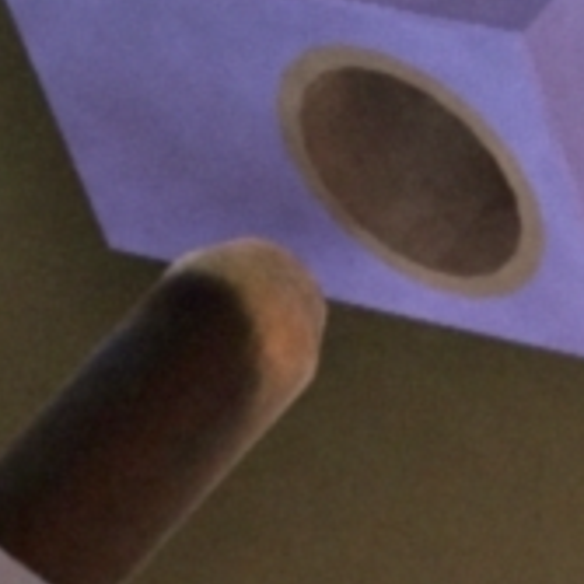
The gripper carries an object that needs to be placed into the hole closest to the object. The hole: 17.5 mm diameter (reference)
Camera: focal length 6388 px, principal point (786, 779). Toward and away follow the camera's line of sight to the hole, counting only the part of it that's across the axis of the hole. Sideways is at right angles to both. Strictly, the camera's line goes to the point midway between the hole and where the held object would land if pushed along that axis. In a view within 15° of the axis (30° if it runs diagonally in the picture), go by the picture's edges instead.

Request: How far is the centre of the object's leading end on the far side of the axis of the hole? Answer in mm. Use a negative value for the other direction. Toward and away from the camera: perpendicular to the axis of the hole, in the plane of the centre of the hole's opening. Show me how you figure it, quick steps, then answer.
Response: Leading end at (278, 283), hole at (409, 173)
Gap along the axis ≈ 9.7 mm
Pushed straight in, it lands at (361, 189)
Its miss has a component of 44.2 px further from the camera
Scale that way ≈ 8.37 px/mm
Offset = 44.2 / 8.37 = 5.3 mm
Answer: 5.3
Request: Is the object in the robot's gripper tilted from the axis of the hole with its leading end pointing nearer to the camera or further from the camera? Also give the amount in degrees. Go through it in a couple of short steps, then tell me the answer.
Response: If it were straight, the object would be seen about 58° from end-on
It's seen about 58° from end-on
Its rear end leans 58 - 58 = 0°
Answer: 0°
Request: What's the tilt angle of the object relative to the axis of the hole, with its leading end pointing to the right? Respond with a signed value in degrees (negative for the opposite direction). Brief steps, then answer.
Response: Leading end at (278, 283)
20 mm back along its center line: (97, 480)
If it were straight, that would be at (99, 483)
The difference has a component of 4.0 px to the left
At about 15.9 px/mm, that's 4.0 / 15.9 = 0.3 mm
Its rear end leans asin(0.3 / 20) = 1° that way, so its leading end points to the right
Answer: 1
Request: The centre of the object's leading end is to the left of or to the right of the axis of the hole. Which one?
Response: Left
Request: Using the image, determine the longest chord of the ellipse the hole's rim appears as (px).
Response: 268
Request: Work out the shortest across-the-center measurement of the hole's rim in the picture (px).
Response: 146
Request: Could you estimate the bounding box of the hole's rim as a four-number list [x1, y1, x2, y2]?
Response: [299, 67, 521, 277]
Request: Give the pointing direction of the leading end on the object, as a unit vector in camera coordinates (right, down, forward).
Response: [0.53, -0.66, 0.53]
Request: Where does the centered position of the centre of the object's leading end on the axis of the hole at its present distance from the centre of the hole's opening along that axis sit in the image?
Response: (326, 267)
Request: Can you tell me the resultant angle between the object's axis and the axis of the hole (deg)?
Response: 1
